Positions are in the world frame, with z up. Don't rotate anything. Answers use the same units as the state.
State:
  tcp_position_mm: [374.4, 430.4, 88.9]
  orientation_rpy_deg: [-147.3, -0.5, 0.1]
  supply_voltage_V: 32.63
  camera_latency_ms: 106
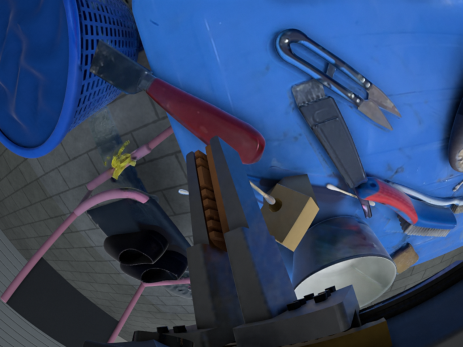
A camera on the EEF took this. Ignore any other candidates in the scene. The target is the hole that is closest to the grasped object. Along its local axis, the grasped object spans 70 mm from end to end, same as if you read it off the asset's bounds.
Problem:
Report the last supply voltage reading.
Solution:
32.63 V

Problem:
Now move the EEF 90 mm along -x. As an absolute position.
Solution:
[284.4, 430.4, 88.9]
